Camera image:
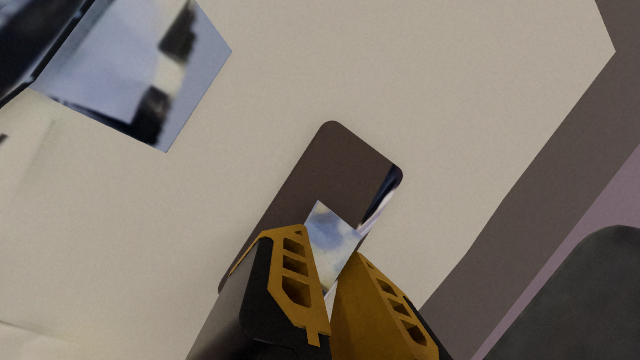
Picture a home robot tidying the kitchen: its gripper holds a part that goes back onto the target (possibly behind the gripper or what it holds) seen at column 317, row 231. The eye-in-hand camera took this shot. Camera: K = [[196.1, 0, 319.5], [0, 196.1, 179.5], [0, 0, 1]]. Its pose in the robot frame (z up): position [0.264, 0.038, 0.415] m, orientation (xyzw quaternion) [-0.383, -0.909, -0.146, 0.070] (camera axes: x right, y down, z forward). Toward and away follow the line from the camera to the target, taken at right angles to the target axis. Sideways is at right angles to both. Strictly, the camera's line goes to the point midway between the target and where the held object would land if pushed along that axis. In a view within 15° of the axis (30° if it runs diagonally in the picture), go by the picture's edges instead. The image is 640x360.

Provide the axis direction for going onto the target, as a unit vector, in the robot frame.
[0.00, 0.00, -1.00]
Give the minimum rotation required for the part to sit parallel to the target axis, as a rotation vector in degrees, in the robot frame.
[-1, 2, 0]
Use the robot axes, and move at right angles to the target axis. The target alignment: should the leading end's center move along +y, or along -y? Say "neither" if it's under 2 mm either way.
-y
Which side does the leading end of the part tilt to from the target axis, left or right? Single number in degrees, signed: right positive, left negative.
-1
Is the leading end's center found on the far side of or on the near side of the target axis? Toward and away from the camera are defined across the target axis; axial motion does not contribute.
Far side
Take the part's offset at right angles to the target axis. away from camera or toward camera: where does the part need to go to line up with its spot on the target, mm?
toward camera, 3.3 mm
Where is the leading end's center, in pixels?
[321, 246]
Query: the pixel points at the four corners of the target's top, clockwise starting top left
[325, 111], [409, 173], [309, 326], [212, 296]
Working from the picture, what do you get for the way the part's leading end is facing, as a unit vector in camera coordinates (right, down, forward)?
[-0.25, -0.17, 0.95]
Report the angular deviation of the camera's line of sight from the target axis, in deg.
30°
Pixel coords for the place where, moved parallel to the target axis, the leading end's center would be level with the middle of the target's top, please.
[317, 236]
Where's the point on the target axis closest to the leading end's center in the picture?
[321, 241]
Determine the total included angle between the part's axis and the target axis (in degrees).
3°
